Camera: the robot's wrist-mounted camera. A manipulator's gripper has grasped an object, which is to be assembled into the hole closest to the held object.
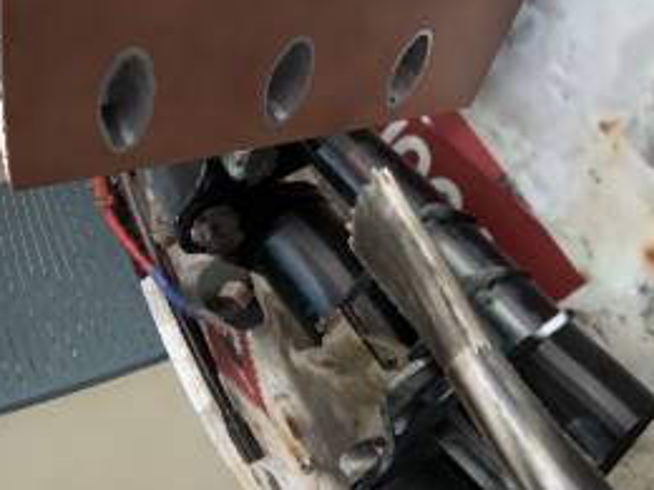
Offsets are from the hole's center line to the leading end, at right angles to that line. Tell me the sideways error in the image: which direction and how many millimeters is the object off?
Left, 3.1 mm
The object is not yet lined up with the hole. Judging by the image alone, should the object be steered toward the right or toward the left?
Toward the right
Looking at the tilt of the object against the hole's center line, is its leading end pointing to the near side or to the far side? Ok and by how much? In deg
Far side, 12 degrees
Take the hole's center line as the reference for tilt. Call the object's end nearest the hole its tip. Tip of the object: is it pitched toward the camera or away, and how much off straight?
Away, 12°
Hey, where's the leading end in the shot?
[366, 205]
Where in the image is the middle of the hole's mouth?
[288, 83]
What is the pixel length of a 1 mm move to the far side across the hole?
3.5
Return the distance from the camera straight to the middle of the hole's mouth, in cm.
10.8 cm
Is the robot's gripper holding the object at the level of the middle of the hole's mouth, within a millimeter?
No
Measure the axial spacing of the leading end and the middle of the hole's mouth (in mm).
30.2 mm
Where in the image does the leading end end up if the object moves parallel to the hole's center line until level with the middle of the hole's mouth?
[274, 92]
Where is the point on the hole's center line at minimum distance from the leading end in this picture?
[382, 194]
